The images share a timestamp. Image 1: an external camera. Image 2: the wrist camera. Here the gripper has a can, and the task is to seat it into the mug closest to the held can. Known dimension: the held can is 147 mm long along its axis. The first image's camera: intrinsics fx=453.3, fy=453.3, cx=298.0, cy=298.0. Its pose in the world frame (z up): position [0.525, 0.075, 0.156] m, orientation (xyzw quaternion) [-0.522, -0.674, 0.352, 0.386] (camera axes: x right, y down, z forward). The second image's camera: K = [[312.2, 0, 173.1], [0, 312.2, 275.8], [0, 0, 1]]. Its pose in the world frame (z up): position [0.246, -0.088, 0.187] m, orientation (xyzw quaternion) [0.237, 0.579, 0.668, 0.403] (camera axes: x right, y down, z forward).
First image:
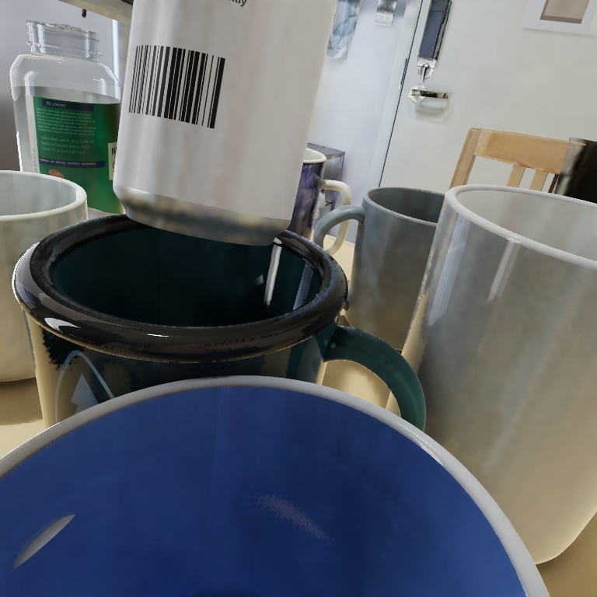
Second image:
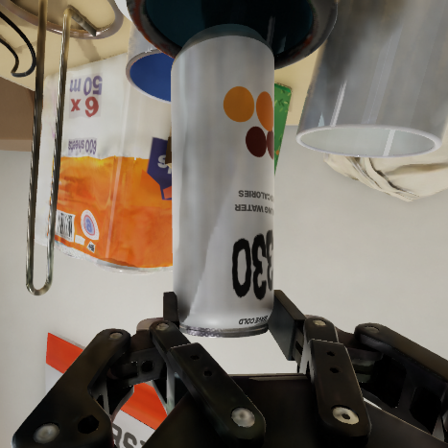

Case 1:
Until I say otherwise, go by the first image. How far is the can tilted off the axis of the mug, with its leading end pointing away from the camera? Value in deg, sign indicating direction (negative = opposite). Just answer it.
-14
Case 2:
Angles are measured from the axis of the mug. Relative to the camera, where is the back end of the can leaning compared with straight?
Away from the camera
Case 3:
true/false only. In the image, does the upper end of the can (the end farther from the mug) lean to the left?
false
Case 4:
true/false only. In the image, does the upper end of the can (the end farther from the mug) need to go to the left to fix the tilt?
true
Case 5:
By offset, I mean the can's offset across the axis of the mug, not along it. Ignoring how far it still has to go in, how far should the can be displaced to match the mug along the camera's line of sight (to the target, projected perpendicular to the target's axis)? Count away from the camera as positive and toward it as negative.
+3 mm
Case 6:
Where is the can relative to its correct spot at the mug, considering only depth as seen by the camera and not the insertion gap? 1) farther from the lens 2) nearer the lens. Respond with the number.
2
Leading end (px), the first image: (201, 229)
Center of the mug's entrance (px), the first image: (194, 257)
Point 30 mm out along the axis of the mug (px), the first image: (199, 165)
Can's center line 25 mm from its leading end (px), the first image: (215, 148)
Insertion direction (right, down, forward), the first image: [-0.15, 0.88, 0.46]
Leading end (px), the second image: (221, 56)
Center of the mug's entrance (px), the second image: (224, 29)
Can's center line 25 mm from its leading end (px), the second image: (222, 103)
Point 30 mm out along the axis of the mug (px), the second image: (214, 92)
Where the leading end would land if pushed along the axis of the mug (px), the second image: (224, 33)
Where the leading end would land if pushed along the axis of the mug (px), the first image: (199, 261)
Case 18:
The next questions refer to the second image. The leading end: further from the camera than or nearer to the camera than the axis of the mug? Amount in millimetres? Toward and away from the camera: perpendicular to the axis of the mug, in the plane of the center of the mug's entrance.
4 mm further
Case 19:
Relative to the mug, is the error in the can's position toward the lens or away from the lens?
Away from the lens
